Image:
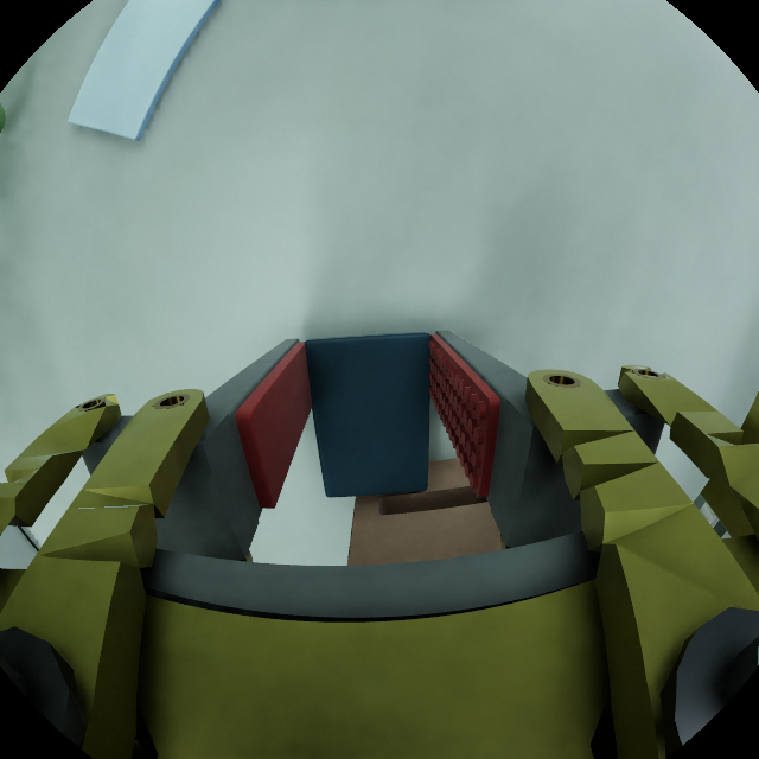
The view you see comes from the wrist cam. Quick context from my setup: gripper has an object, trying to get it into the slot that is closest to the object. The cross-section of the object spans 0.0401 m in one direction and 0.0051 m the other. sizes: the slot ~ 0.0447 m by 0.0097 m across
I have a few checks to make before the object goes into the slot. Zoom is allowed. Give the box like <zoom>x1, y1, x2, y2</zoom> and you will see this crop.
<zoom>230, 190, 600, 560</zoom>
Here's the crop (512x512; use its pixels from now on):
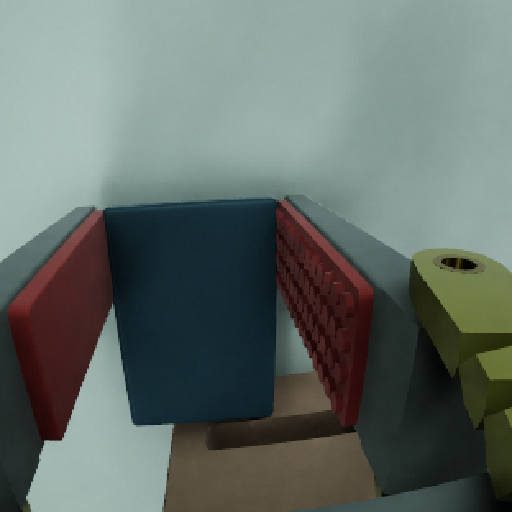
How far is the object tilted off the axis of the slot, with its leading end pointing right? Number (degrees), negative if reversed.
-8
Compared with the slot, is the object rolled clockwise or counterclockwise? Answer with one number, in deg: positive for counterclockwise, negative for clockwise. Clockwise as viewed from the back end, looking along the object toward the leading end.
7
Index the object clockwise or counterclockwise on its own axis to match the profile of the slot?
clockwise
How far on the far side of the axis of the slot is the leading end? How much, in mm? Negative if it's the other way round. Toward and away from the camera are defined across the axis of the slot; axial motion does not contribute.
7.2
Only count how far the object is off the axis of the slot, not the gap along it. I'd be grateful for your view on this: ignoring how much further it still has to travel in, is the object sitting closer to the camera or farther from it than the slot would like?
farther
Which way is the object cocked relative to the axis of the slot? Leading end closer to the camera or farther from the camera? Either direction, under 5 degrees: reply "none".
closer
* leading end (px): (202, 418)
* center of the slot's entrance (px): (285, 429)
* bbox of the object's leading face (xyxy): [132, 407, 274, 428]
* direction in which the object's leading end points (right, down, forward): [0.05, 0.94, 0.34]
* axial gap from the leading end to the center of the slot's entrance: 3.2 mm
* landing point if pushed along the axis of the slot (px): (204, 426)
